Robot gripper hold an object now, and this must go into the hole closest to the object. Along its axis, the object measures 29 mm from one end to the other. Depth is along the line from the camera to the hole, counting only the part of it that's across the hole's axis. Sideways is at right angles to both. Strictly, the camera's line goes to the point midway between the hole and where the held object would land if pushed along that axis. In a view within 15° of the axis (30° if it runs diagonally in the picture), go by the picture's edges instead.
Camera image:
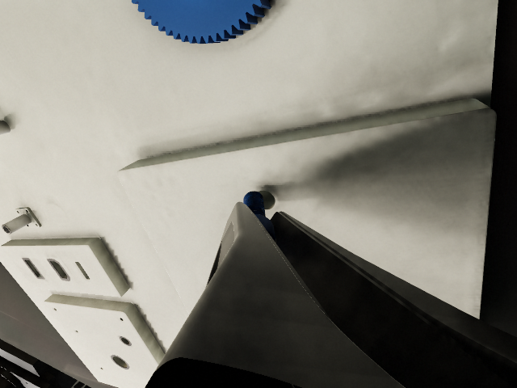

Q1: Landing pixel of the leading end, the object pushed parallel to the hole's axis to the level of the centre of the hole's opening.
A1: (256, 194)
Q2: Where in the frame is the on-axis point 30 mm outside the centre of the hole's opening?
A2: (236, 245)
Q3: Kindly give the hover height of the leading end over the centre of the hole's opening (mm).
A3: 4
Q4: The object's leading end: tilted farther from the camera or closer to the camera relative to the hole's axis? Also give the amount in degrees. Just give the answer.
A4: 12 degrees farther
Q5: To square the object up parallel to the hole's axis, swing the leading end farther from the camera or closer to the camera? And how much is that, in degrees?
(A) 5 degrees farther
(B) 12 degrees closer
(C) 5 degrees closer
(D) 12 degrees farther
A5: B
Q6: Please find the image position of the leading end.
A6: (253, 199)
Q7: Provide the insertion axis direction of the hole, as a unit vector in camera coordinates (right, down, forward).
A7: [0.33, -0.47, 0.82]
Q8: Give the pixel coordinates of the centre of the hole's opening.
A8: (264, 200)
